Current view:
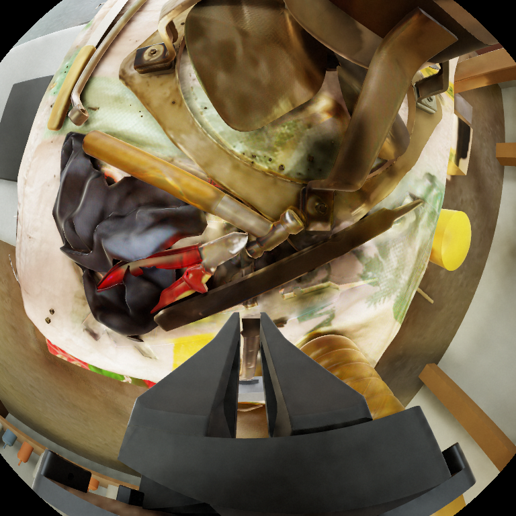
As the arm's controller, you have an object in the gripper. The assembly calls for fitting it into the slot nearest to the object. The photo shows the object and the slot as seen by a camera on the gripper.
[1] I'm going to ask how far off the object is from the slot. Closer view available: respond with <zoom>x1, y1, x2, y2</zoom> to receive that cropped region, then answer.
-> <zoom>200, 320, 300, 420</zoom>
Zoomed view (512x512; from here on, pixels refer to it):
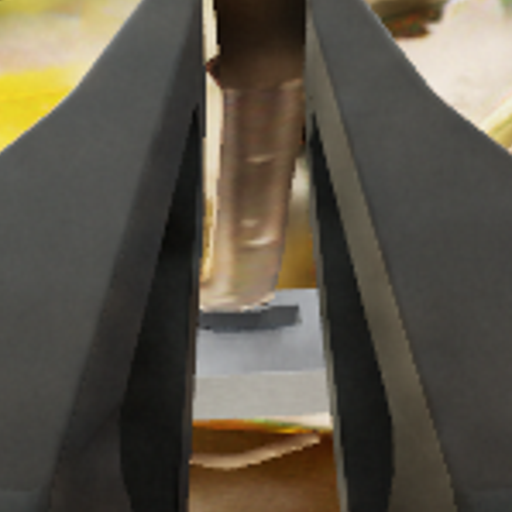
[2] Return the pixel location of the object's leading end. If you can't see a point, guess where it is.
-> x=225, y=305
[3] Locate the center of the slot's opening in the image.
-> x=250, y=319
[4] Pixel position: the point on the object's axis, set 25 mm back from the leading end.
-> x=226, y=268
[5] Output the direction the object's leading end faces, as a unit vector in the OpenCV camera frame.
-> [-0.06, 0.72, 0.69]
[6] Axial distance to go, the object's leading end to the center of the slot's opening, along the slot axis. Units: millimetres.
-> 7.3 mm
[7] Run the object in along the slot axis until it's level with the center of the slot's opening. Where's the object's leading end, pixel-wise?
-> x=224, y=318
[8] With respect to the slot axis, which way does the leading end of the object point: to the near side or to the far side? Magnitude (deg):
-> 6° to the far side
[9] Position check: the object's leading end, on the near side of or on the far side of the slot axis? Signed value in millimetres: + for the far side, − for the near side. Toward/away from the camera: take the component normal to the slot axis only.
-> -0.3
